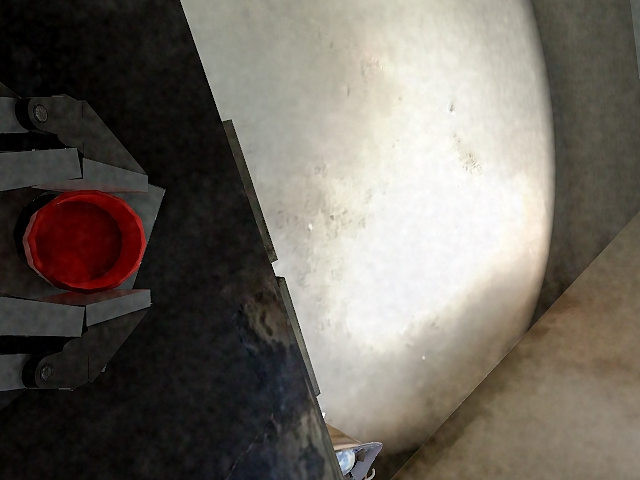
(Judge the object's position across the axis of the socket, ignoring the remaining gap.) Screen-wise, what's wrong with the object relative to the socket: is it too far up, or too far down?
It's too far down on the screen.

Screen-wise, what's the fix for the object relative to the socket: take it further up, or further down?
Take it further up on the screen.

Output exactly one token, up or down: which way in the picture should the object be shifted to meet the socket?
up

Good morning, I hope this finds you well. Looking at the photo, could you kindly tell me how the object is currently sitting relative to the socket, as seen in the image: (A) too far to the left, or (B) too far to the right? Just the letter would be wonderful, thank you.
B
